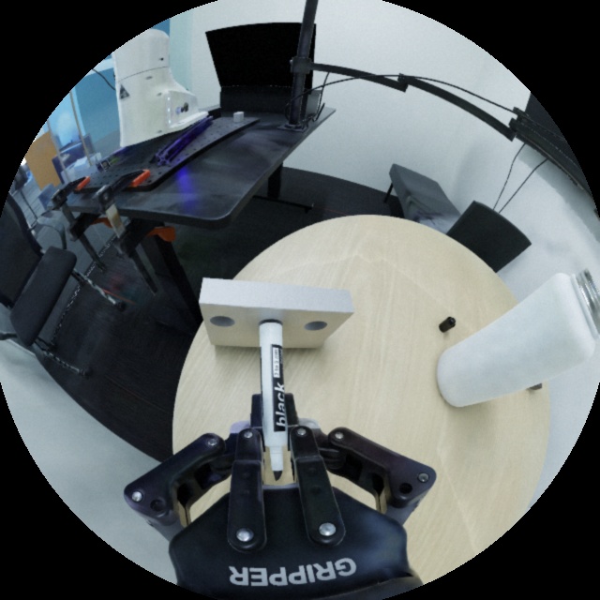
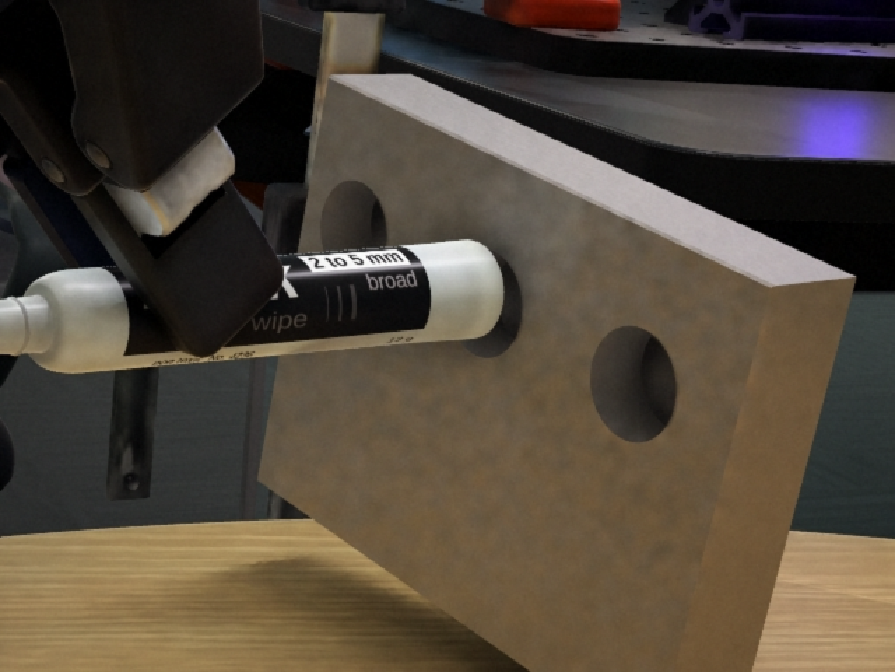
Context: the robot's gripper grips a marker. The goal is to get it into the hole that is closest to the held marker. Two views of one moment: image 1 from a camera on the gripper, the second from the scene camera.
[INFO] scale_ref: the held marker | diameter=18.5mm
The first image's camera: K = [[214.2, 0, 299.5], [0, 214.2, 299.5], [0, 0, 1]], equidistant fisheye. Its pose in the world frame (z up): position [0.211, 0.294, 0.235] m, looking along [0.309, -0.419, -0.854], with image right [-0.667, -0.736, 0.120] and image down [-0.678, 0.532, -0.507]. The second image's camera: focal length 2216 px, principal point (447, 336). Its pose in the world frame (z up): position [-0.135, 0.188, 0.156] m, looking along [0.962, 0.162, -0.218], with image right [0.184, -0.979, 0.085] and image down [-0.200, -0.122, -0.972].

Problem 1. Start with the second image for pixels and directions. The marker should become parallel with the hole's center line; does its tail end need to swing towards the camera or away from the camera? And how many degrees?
towards, 1°

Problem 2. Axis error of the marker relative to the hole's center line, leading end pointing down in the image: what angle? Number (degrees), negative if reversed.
1

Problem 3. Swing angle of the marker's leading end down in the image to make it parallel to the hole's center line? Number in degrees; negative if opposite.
-1
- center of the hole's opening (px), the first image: (270, 324)
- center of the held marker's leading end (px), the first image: (270, 326)
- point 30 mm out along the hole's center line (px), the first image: (271, 359)
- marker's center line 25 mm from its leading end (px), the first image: (271, 356)
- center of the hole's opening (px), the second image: (483, 303)
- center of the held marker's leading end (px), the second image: (471, 289)
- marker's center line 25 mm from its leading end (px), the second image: (368, 297)
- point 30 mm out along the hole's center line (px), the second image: (361, 315)
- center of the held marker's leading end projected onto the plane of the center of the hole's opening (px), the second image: (485, 287)
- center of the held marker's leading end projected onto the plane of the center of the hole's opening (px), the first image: (270, 322)
